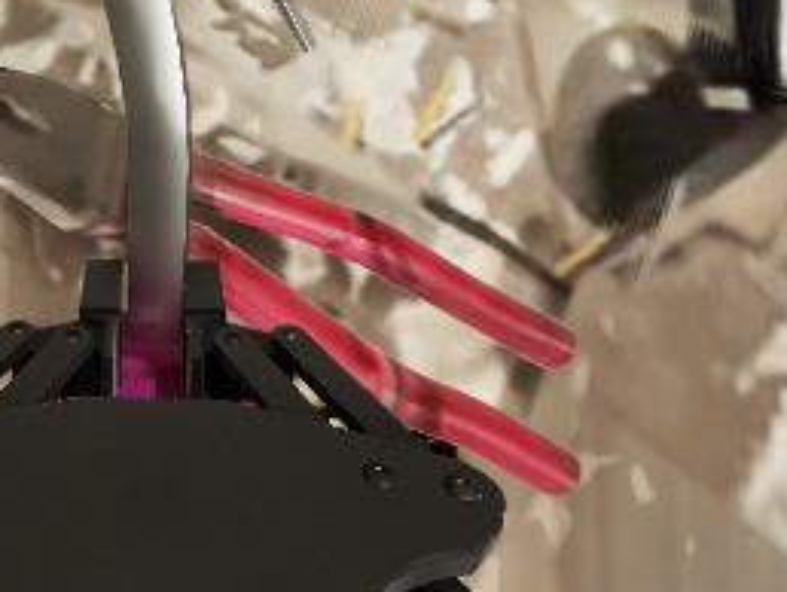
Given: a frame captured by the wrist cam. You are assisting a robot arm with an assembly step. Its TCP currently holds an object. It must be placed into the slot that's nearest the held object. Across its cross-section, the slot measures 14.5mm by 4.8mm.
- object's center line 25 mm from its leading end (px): [147, 237]
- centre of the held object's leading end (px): [154, 339]
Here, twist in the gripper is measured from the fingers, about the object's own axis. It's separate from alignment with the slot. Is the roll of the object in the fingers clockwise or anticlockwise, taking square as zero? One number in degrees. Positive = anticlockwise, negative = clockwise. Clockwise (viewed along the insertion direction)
-4
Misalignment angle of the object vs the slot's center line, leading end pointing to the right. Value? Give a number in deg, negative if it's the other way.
3
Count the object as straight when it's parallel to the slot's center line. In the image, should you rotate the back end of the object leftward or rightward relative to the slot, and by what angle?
Rightward, 3°
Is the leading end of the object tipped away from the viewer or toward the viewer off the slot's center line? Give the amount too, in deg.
7° away
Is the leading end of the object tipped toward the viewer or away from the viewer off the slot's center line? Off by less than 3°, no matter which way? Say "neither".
away
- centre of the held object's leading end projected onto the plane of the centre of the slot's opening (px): [153, 362]
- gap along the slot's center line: 5 mm
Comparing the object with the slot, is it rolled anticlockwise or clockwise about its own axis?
clockwise
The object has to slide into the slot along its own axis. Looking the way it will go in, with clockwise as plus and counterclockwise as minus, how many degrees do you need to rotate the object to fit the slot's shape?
-14°
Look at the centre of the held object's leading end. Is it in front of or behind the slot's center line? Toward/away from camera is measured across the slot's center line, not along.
behind
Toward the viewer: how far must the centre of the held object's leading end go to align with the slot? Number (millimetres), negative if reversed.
4
